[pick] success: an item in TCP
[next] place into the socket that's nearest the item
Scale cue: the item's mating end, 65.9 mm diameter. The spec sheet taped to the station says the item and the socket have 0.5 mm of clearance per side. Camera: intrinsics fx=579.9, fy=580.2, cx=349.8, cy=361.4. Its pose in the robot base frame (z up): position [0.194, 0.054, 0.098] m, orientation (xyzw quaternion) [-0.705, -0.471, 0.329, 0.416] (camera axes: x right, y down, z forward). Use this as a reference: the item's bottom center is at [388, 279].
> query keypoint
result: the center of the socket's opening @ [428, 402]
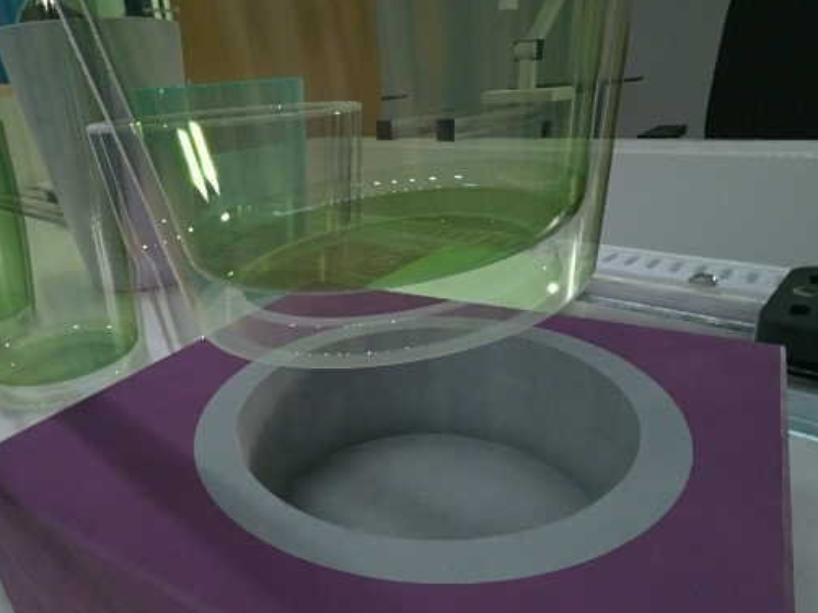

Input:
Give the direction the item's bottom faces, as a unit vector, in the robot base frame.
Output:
[0.01, 0.09, -1.00]
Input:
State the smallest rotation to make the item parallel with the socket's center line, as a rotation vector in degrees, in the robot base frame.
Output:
[-5, 1, 0]
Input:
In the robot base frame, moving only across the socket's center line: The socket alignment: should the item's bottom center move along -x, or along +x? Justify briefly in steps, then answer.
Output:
Move right ≈ 6.0 mm, along [0.41, 0.91, 0.00]
Move to the far side ≈ 0.8 mm, along [-0.91, 0.41, 0.00]
x: 6.0 × 0.41 + 0.8 × -0.91 = 1.7 mm
Answer: +x
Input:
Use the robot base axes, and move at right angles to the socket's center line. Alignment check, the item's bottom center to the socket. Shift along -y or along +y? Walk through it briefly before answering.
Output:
Move right ≈ 6.0 mm, along [0.41, 0.91, 0.00]
Move to the far side ≈ 0.8 mm, along [-0.91, 0.41, 0.00]
y: 6.0 × 0.91 + 0.8 × 0.41 = 5.8 mm
Answer: +y
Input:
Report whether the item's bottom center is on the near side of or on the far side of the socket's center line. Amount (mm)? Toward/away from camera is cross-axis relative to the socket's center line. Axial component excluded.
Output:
near side, 0.8 mm
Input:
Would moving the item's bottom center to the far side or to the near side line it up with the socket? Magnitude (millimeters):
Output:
far side, 0.8 mm
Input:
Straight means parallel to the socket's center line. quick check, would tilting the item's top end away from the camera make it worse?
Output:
no
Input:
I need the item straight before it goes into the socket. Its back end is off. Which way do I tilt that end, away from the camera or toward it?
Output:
Away from the camera.
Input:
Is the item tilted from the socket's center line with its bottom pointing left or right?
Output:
right
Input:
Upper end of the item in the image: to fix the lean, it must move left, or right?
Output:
right
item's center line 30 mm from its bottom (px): [358, 67]
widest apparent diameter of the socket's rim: 403 px
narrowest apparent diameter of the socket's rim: 212 px
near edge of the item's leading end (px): [383, 370]
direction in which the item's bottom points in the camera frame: [0.16, 0.88, 0.45]
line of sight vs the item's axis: 71 deg
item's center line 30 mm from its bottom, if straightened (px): [378, 65]
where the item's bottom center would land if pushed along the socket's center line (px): [393, 406]
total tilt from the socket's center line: 5 deg
